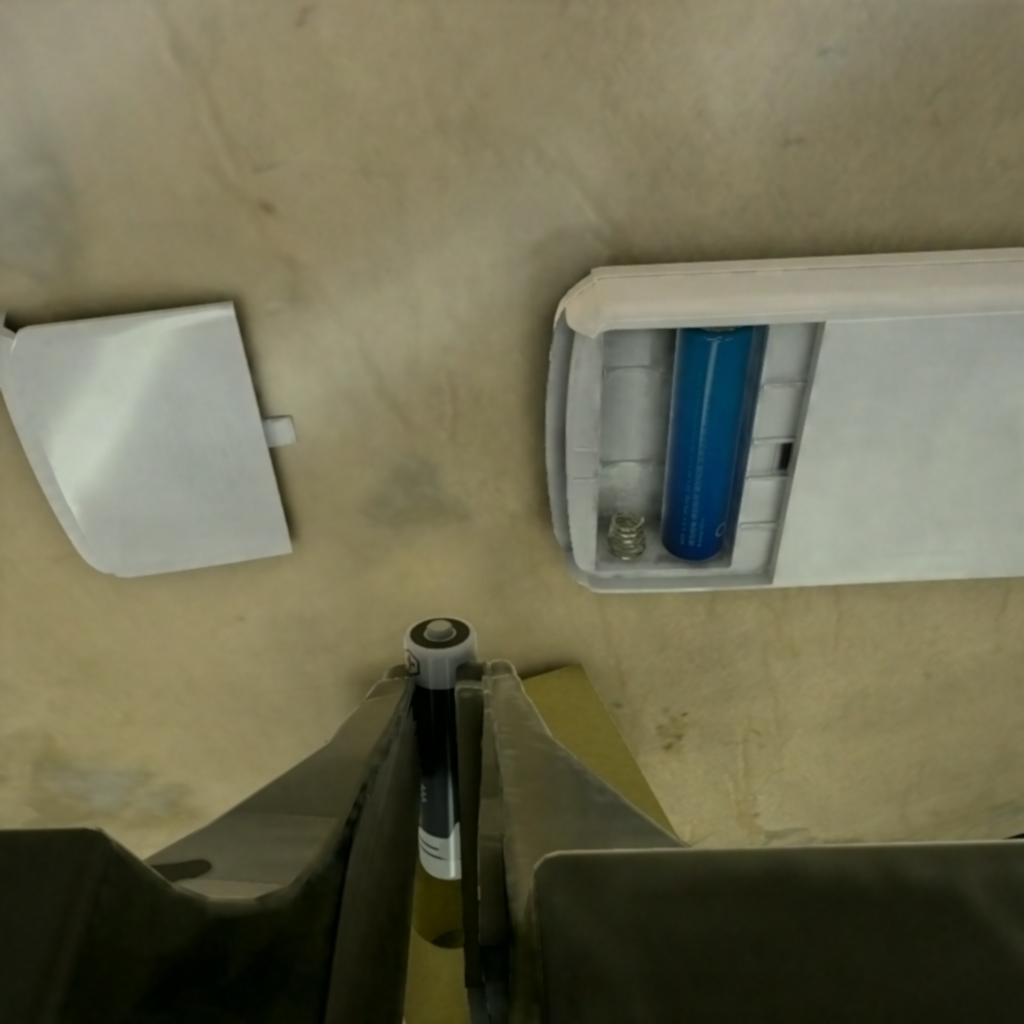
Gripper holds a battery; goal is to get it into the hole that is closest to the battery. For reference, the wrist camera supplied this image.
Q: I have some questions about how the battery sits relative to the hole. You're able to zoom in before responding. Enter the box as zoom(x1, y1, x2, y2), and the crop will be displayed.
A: zoom(250, 620, 630, 1000)
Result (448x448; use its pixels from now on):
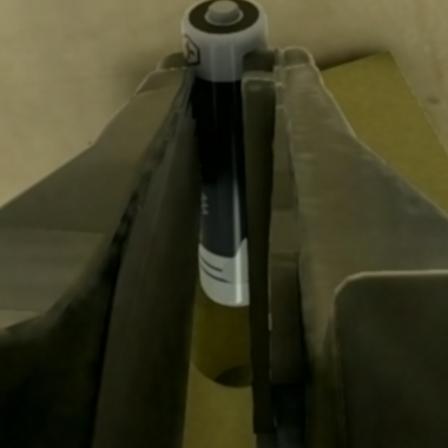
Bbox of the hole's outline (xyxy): [184, 278, 297, 387]
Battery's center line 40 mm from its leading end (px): (224, 31)
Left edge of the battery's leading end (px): (201, 284)
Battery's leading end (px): (239, 280)
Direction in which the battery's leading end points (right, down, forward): [0.02, 0.91, 0.41]
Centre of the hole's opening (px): (241, 331)
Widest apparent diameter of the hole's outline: 114 px
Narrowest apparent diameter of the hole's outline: 107 px
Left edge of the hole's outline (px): (184, 337)
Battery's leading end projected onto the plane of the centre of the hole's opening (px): (240, 299)
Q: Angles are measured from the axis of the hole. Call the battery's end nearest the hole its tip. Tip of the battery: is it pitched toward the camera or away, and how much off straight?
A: Toward, 17°
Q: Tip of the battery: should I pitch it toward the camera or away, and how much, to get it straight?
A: Away, 17°
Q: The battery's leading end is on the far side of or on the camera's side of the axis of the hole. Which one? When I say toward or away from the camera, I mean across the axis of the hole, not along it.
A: Far side
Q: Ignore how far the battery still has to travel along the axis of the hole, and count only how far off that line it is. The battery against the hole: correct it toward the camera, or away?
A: toward the camera
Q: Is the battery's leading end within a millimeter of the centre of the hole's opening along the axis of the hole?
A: No
